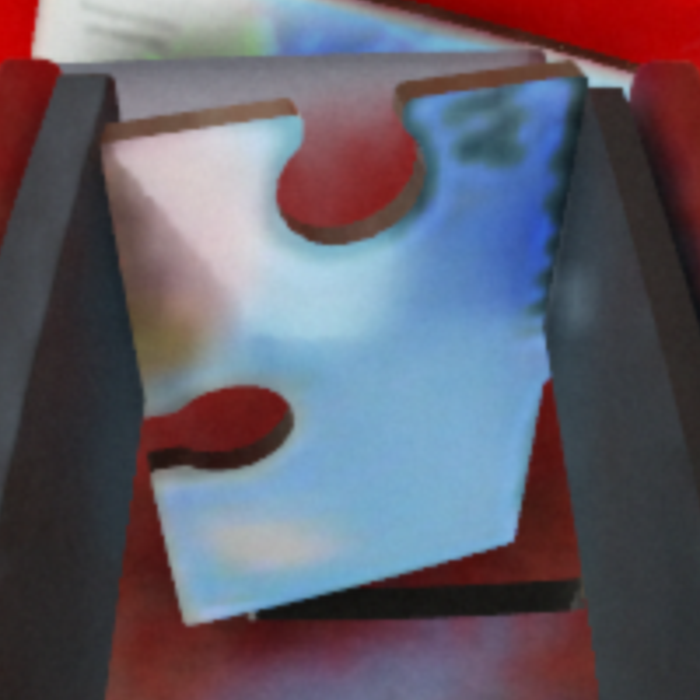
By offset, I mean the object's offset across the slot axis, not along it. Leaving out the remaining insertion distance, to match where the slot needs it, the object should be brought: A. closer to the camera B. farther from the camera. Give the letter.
B

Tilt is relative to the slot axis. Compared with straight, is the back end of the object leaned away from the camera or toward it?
Away from the camera

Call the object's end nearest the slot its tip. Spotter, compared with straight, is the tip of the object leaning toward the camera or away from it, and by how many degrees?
Toward the camera, 4°

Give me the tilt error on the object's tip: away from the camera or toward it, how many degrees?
Toward the camera, 4°

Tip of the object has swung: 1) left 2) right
1

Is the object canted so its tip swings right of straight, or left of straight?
Left

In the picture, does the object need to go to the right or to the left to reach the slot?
It needs to go to the right.

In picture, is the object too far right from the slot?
No

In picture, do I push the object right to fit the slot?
Yes

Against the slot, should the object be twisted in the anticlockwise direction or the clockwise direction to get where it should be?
clockwise

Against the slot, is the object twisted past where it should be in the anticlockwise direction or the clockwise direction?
anticlockwise

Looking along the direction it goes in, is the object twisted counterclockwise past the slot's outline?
Yes.
